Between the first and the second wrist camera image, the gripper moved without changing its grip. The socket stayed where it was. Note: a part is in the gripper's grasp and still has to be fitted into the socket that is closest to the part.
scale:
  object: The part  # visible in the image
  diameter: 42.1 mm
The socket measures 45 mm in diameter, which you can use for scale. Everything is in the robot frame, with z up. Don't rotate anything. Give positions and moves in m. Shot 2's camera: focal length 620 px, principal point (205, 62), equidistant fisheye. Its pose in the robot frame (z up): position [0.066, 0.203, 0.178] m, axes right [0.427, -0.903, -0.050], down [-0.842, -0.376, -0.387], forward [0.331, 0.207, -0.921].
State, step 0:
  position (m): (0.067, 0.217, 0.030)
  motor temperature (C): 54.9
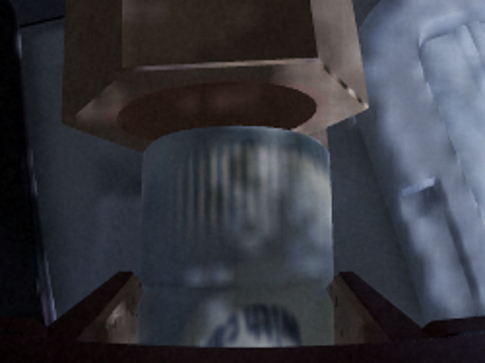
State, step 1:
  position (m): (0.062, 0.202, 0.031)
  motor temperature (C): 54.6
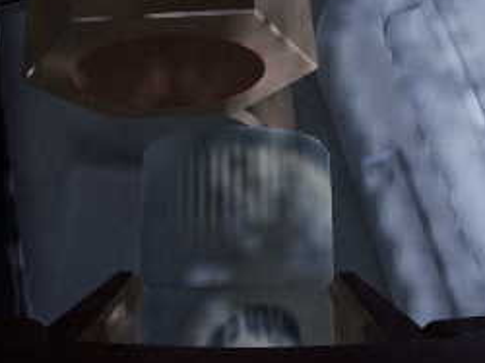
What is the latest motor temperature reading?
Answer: 54.6 C
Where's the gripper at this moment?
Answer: (0.062, 0.202, 0.031)
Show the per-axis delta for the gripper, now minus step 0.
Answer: (-0.005, -0.015, 0.001)
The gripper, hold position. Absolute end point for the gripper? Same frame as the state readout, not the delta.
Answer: (0.062, 0.202, 0.031)
